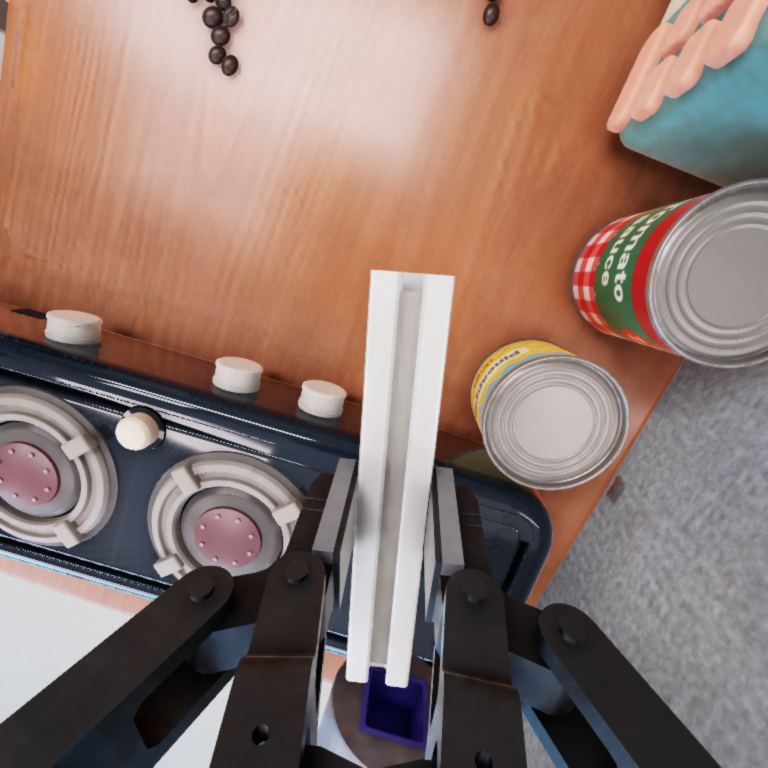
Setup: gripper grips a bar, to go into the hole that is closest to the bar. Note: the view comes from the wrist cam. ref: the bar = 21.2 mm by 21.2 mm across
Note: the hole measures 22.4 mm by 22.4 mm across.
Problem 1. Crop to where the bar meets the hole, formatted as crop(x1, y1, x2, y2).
crop(140, 308, 600, 768)
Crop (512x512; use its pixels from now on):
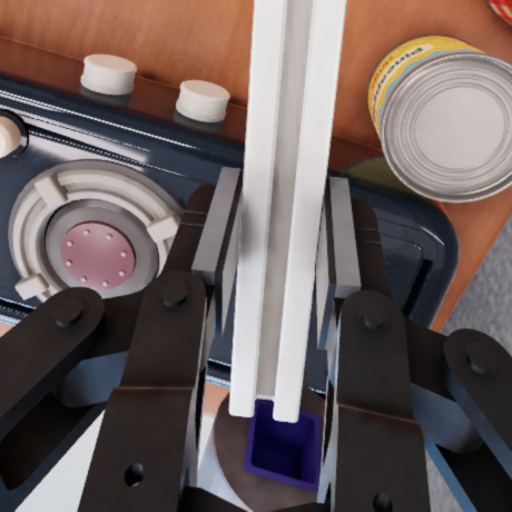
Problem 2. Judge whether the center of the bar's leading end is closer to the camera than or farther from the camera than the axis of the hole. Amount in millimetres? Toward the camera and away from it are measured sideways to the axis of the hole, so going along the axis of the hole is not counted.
closer, 10.1 mm
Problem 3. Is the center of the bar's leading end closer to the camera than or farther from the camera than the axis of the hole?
closer
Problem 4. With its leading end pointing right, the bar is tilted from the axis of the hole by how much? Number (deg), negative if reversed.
11
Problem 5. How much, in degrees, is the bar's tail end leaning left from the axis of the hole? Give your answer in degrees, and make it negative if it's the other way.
11
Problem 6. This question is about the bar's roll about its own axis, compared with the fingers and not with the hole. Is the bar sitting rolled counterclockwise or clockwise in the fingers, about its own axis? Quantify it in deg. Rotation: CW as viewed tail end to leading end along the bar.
0°
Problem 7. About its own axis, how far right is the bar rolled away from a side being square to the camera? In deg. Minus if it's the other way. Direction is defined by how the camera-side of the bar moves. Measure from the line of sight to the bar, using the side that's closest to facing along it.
0
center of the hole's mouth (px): [284, 440]
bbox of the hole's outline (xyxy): [250, 402, 315, 484]
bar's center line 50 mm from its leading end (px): [277, 253]
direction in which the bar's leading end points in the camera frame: [-0.07, 0.96, 0.27]
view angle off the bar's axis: 41°
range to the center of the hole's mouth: 20.4 cm
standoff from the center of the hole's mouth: 28.0 mm
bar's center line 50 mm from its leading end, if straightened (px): [310, 259]
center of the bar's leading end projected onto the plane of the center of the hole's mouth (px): [243, 449]
